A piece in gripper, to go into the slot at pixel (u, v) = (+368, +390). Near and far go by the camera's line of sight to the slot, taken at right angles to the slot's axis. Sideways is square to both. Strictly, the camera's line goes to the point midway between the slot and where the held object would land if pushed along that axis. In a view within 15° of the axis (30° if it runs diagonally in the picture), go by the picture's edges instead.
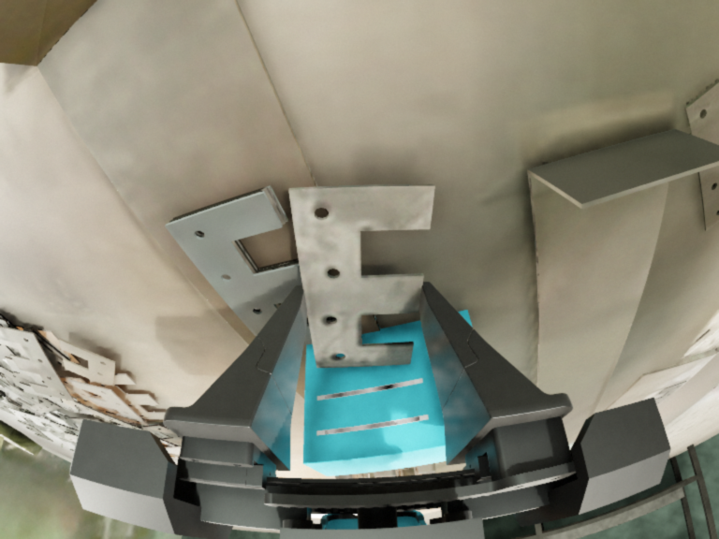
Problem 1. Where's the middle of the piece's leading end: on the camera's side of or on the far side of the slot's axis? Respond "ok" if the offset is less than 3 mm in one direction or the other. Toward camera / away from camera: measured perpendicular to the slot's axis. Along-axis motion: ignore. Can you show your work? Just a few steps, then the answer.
Leading end at (363, 365), slot at (368, 390)
Gap along the axis ≈ 11.2 mm
Pushed straight in, it lands at (369, 374)
Its miss has a component of 12.9 px away from the camera
Scale that way ≈ 1.61 px/mm
Offset = 12.9 / 1.61 = 8.0 mm
Answer: far side
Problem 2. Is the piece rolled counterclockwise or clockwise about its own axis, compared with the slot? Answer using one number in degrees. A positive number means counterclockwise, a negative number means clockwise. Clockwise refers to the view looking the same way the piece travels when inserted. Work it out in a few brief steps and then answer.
Across its leading end, its midline runs from (316, 366) to (410, 363)
Matched to the slot, that would run from (316, 366) to (410, 363)
So it's rolled about 0°
Answer: 0
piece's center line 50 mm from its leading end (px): (363, 297)
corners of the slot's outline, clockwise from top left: (324, 395), (414, 380), (414, 384), (324, 399)
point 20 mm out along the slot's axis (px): (357, 374)
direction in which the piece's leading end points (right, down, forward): [0.01, 0.76, 0.65]
